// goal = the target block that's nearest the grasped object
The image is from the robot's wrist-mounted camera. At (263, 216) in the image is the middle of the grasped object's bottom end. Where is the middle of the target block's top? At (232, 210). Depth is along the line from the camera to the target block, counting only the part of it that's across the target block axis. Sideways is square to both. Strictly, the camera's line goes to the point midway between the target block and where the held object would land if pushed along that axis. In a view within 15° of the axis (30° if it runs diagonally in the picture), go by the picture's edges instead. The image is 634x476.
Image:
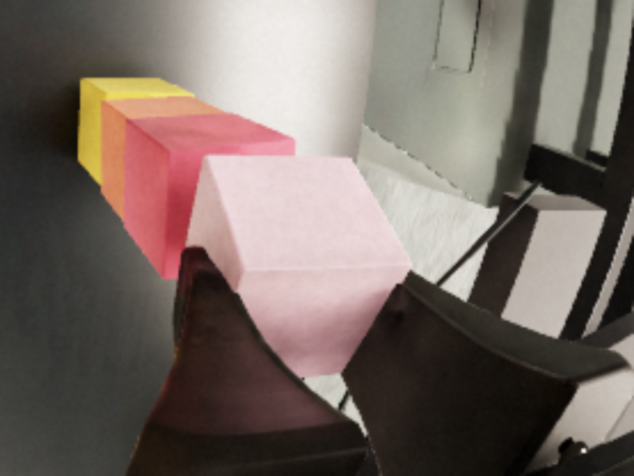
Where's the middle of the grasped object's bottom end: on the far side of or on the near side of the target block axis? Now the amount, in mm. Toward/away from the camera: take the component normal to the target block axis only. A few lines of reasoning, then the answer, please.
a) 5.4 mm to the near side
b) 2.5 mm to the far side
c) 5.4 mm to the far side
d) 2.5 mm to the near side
Leading end at (263, 216), target block at (232, 210)
Gap along the axis ≈ 14.2 mm
Pushed straight on, it lands at (234, 194)
Its miss has a component of 7.8 px to the near side
Scale that way ≈ 3.15 px/mm
Offset = 7.8 / 3.15 = 2.5 mm
=> d

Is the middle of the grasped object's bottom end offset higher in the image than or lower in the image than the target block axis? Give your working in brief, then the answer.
Leading end at (263, 216), target block at (232, 210)
Gap along the axis ≈ 14.2 mm
Pushed straight on, it lands at (234, 194)
Its miss has a component of 13.8 px toward the top of the picture
Scale that way ≈ 3.95 px/mm
Offset = 13.8 / 3.95 = 3.5 mm
=> Higher

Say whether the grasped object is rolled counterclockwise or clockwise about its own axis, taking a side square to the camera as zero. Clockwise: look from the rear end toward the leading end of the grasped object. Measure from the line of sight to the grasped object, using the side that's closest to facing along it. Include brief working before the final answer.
Across its leading end, its midline runs from (190, 216) to (329, 215)
Square to the camera, that would run from (194, 244) to (331, 186)
So it's rolled about 30° clockwise
=> Clockwise

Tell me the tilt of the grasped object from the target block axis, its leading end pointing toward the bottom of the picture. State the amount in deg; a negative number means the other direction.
-22
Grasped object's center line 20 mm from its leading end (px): (287, 279)
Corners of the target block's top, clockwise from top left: (168, 147), (298, 138), (282, 262), (161, 282)
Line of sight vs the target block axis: 37 degrees
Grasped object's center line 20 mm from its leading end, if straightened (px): (312, 253)
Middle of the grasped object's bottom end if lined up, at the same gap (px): (260, 232)
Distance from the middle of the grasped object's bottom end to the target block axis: 4.3 mm
